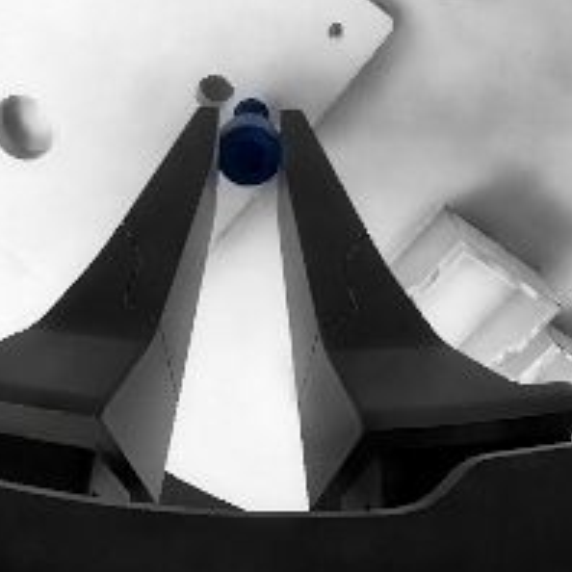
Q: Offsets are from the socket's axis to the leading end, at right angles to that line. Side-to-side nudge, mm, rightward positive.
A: -9.1 mm

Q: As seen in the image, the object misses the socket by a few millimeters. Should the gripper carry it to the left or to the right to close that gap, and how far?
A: To the left, 9.1 mm

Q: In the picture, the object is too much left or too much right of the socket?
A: Too much right

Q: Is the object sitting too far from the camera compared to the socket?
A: Yes
